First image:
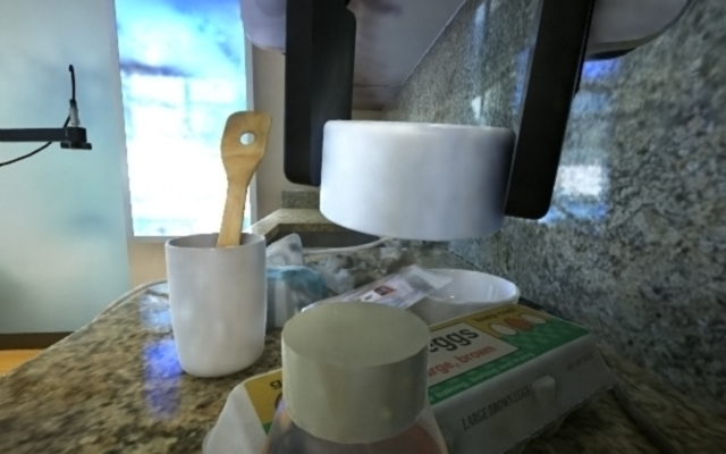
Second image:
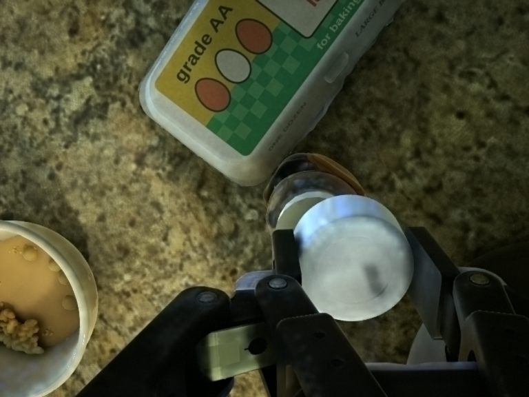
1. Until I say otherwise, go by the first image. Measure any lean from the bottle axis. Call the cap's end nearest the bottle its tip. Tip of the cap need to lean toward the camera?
Yes
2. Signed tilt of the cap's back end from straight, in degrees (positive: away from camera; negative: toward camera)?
-10°
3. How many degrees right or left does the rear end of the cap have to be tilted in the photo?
2° left.
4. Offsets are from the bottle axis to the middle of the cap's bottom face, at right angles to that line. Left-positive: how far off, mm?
-12.1 mm
